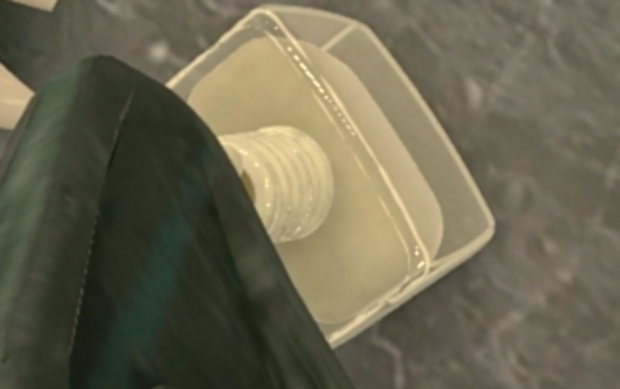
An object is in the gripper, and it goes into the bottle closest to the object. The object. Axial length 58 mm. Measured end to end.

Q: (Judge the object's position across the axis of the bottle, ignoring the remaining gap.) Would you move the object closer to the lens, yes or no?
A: No

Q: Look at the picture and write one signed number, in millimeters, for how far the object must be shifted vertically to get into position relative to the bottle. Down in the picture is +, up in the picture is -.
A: +3.1 mm

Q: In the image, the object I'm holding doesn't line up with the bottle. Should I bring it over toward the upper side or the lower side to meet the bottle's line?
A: lower

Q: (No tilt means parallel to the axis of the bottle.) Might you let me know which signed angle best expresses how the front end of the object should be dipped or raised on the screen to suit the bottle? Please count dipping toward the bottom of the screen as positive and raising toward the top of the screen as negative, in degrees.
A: +9°

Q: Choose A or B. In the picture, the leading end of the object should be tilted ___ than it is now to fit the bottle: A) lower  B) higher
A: A
